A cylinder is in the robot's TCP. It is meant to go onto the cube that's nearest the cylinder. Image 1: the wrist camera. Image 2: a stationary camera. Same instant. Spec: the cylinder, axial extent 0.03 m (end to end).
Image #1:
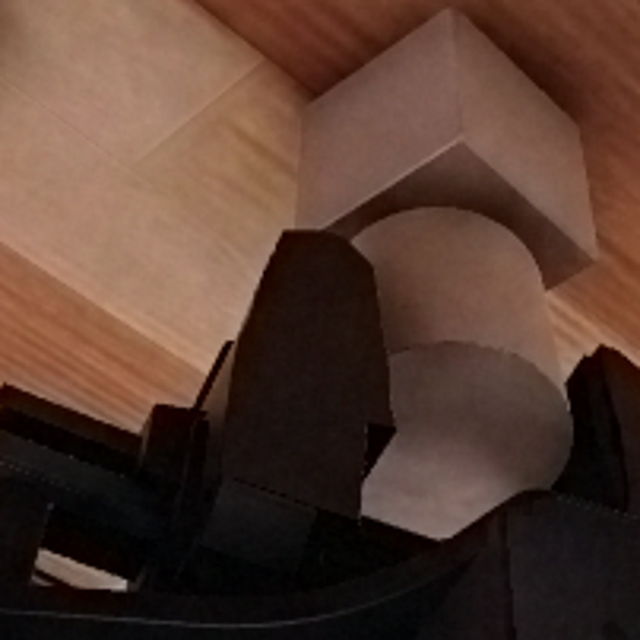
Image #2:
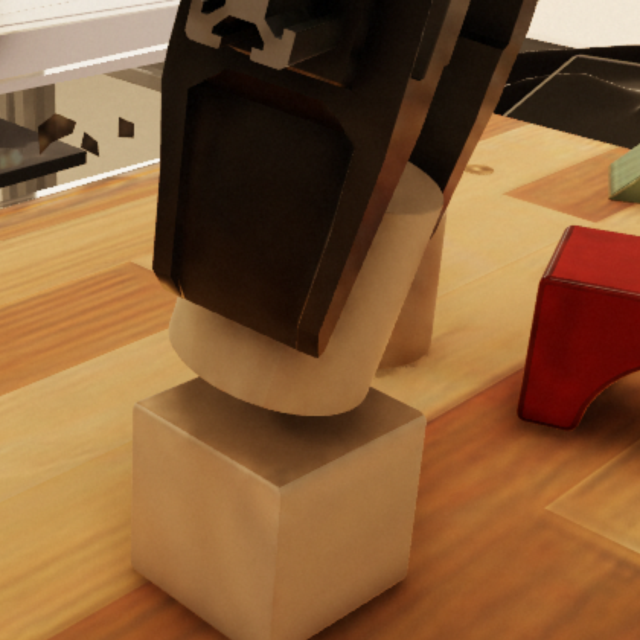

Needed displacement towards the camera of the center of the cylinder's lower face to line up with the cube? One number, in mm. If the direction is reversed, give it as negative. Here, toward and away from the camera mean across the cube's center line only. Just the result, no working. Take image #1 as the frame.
2

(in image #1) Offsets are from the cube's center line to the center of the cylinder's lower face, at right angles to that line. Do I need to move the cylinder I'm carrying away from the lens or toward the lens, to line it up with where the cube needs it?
I need to move it toward the lens.

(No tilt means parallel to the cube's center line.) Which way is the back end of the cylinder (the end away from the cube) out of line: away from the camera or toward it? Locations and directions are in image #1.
Toward it

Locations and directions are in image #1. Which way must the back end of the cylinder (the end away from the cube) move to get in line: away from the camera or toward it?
Away from the camera

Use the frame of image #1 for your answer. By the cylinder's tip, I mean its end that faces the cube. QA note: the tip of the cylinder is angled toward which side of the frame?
Left

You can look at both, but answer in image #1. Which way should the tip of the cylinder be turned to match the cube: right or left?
Right

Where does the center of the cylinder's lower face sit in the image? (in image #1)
(433, 302)

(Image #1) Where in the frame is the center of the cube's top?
(447, 256)

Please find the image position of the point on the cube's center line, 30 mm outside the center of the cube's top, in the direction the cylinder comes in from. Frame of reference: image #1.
(454, 437)

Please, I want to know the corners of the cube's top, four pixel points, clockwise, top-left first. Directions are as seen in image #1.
(289, 248), (462, 136), (602, 263), (434, 358)

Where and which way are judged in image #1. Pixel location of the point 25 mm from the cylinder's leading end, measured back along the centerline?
(444, 420)

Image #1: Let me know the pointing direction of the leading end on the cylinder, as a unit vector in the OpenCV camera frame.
[0.03, -0.39, 0.92]

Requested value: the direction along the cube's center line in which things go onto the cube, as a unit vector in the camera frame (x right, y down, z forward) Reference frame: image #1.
[0.05, -0.60, 0.80]

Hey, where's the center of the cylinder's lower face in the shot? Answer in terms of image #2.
(268, 357)

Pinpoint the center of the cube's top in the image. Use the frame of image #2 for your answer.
(279, 406)

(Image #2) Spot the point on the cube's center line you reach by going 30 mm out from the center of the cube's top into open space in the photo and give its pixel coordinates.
(293, 204)

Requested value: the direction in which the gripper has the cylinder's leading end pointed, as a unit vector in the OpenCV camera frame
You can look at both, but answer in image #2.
[-0.28, 0.85, 0.44]

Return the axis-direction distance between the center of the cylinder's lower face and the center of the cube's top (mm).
7 mm

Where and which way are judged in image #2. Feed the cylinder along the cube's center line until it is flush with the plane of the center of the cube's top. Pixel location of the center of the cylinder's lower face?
(265, 398)

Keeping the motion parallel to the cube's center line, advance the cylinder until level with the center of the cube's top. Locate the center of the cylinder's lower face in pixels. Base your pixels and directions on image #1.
(432, 266)

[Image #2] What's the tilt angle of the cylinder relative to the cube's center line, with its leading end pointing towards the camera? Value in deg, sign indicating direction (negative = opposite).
0

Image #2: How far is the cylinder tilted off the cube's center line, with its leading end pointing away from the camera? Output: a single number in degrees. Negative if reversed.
0
